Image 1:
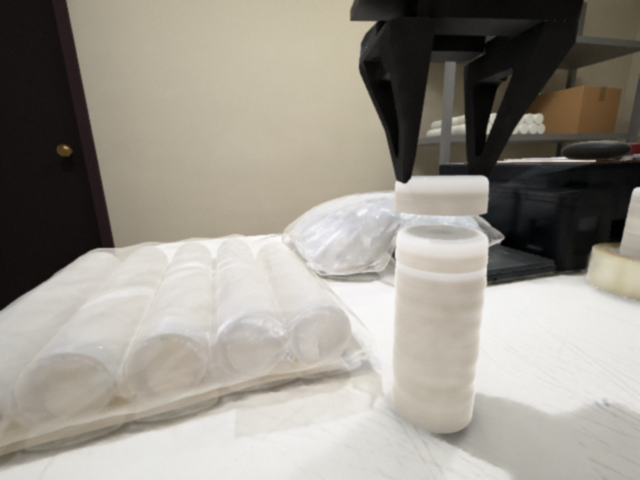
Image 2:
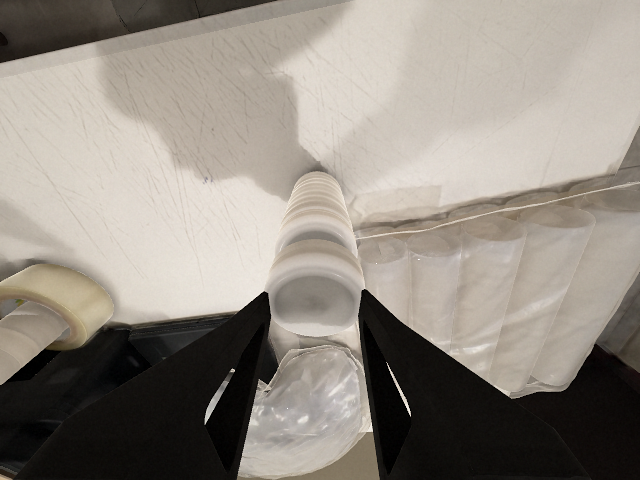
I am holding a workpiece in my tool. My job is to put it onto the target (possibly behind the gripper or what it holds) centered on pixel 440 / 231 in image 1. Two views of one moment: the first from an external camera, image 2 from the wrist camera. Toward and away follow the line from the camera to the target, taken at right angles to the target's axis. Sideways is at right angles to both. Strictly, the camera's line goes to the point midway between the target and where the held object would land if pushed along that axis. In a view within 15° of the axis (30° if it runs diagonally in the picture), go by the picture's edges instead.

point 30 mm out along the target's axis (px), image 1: x=444, y=181
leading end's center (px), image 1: x=438, y=210
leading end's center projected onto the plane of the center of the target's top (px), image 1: x=437, y=229
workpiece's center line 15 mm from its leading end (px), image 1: x=439, y=185
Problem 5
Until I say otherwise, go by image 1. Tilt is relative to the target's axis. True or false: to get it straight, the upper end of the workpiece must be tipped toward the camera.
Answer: True
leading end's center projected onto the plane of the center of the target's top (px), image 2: x=316, y=266
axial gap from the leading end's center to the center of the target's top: 12.3 mm
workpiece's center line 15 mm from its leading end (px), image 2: x=314, y=298
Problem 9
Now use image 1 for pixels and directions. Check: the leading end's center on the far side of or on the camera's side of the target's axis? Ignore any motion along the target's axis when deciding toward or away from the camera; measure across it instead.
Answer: far side
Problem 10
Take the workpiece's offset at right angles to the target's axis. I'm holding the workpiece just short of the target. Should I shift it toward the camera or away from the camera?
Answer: I should shift it toward the camera.
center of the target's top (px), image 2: x=315, y=260
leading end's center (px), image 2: x=316, y=278
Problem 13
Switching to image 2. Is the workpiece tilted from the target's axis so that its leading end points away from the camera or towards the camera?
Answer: towards
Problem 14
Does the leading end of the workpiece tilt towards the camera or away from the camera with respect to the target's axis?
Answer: towards
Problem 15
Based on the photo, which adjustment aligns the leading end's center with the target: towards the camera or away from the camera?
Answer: towards
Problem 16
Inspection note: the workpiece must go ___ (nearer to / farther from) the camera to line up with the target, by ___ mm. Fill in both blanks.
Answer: Nearer to, 4.7 mm
